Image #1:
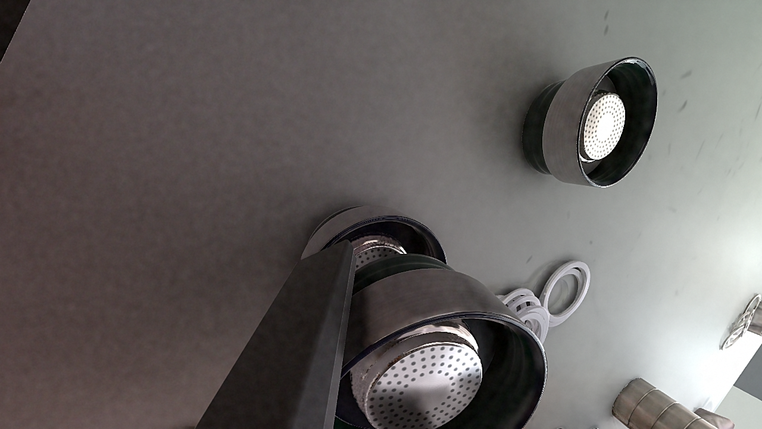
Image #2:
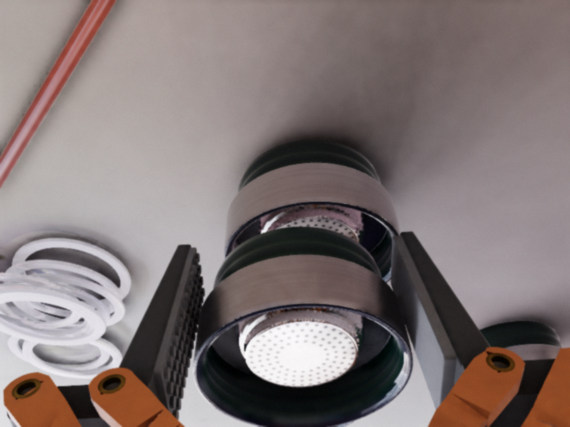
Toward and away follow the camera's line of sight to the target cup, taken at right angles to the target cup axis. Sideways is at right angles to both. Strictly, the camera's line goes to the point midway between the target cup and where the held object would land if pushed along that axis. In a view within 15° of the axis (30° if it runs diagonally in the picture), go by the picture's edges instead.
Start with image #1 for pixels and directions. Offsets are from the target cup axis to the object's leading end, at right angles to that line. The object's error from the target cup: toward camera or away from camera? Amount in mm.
Away from camera, 6.4 mm.
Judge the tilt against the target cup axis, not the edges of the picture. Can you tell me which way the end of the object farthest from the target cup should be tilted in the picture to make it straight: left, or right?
Right
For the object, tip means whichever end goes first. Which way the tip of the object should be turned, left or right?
It should be turned to the left.
